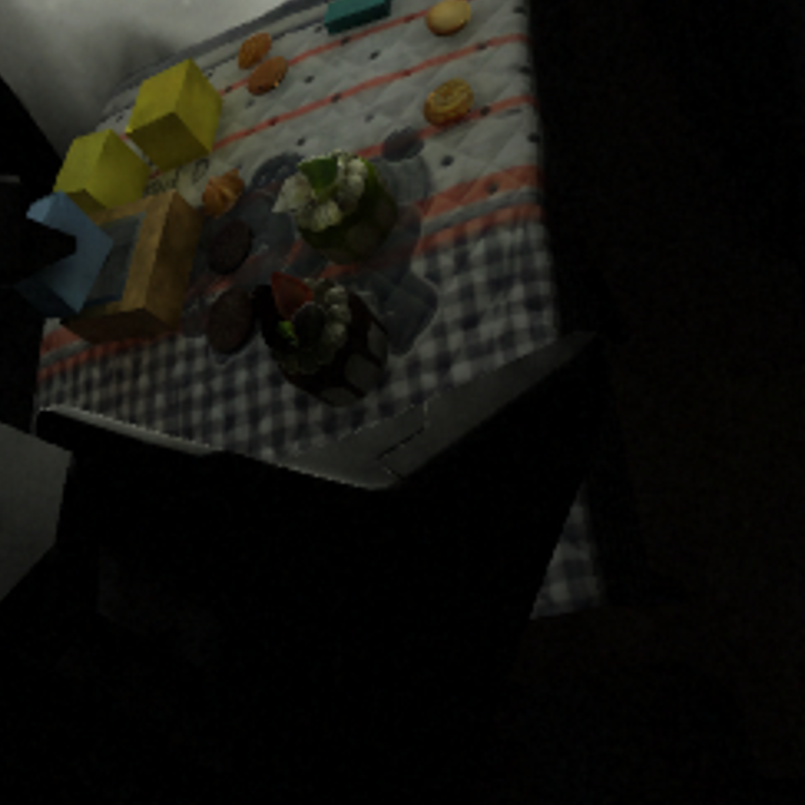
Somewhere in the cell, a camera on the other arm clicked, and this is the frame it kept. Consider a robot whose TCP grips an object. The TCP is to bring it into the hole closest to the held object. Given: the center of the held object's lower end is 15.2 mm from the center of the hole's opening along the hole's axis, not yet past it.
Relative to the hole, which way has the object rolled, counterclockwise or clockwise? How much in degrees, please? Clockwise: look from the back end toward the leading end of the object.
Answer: clockwise, 7°
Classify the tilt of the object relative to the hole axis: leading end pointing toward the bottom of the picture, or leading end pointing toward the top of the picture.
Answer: down
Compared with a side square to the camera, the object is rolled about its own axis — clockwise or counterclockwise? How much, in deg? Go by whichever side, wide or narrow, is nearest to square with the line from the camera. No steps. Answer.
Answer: counterclockwise, 21°
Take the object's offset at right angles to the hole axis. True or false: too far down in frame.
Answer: True
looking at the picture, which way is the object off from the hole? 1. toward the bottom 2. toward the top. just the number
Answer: 1
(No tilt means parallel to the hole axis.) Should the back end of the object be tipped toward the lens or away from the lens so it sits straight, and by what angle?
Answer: Toward the lens, 12°
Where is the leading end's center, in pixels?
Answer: x=80, y=281
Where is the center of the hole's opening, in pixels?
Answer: x=105, y=261
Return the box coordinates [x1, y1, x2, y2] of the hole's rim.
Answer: [73, 218, 139, 303]
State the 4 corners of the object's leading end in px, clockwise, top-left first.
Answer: x=81, y=253, x=114, y=242, x=79, y=313, x=49, y=320
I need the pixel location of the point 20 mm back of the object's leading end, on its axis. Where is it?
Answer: x=62, y=265
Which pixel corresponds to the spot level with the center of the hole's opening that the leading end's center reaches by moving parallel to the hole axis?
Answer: x=93, y=291
